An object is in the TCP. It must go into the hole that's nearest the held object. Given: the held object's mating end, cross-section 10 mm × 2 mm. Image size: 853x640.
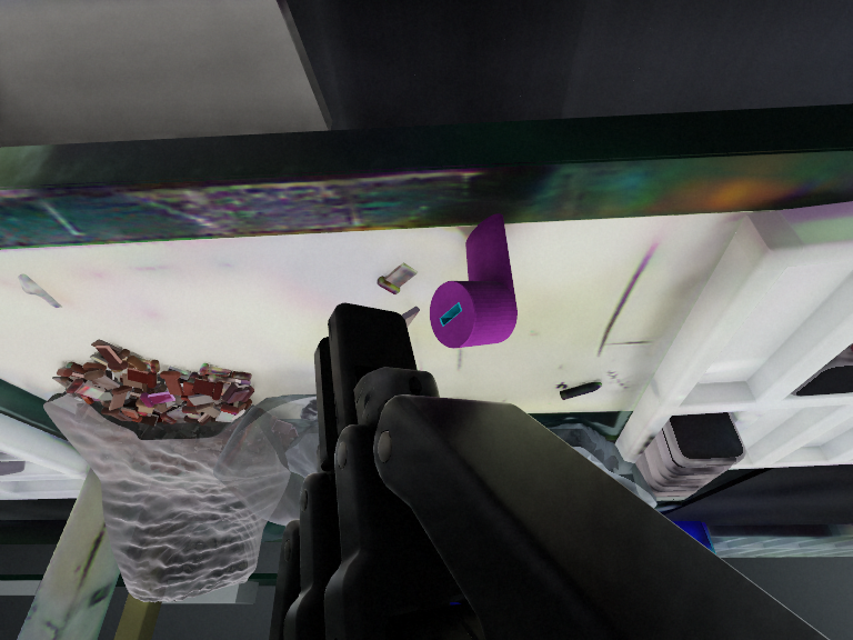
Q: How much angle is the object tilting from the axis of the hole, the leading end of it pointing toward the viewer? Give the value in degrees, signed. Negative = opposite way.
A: -15

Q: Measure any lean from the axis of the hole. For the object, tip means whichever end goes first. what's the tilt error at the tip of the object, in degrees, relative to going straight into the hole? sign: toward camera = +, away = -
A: -15°

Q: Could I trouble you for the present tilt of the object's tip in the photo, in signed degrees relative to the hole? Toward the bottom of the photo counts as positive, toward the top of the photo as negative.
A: -19°

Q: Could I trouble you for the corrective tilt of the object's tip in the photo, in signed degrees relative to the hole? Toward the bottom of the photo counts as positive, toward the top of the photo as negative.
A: +19°

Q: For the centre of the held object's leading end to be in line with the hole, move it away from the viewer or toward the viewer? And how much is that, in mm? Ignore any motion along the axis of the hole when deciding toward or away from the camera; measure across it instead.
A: Away, 1.9 mm

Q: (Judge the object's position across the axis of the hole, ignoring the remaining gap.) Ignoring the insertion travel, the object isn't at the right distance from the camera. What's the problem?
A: It's too close to the camera.

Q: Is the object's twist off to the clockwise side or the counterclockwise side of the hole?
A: counterclockwise

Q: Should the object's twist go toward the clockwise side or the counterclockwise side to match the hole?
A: clockwise
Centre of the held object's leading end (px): (411, 317)
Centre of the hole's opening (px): (450, 314)
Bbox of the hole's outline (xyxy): [440, 303, 461, 325]
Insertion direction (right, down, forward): [0.78, -0.05, 0.63]
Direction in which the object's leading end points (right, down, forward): [0.55, -0.36, 0.75]
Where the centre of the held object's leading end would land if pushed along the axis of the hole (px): (454, 315)
